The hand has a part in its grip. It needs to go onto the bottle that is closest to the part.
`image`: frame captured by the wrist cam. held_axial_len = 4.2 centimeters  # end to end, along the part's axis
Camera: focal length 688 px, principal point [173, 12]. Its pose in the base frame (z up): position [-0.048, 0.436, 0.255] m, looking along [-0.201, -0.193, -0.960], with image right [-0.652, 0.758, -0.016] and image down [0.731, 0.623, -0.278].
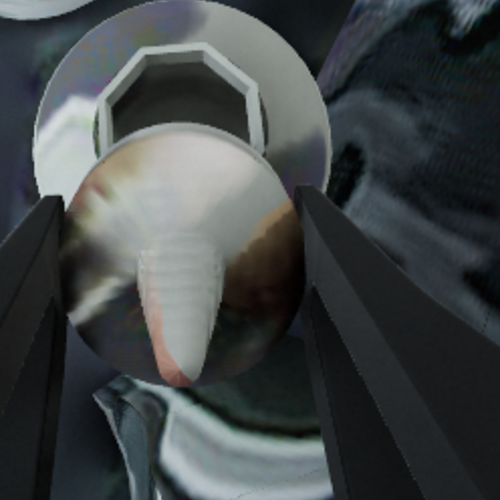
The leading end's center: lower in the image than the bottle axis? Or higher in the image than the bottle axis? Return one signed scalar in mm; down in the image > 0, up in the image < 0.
18.6
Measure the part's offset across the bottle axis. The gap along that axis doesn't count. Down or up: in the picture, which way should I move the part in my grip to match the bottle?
up
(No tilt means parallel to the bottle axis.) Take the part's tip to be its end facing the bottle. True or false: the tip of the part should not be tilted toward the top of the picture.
True
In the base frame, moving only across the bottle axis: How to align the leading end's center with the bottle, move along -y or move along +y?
-y
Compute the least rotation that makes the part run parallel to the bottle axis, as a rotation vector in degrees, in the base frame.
[11, -13, 0]
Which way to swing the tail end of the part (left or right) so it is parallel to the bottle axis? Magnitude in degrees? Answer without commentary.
0°
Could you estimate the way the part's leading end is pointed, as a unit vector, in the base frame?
[-0.23, -0.20, -0.95]
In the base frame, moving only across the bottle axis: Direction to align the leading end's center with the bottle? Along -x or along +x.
-x
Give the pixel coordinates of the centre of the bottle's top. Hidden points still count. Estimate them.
[180, 123]
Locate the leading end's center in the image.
[181, 233]
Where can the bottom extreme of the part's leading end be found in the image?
[181, 343]
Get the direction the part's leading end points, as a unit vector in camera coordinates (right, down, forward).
[0.01, -0.02, 1.00]
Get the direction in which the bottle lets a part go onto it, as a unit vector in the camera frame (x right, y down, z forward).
[0.02, 0.28, 0.96]
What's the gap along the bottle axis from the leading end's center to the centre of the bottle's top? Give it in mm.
Can't tell exactly from nearly end-on: about 3 to 16 mm. A look from the side would settle it.
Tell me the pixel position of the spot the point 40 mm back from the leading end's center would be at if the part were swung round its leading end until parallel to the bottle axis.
[179, 244]
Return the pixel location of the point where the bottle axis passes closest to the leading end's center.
[180, 119]
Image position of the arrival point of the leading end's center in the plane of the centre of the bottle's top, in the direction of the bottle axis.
[181, 232]
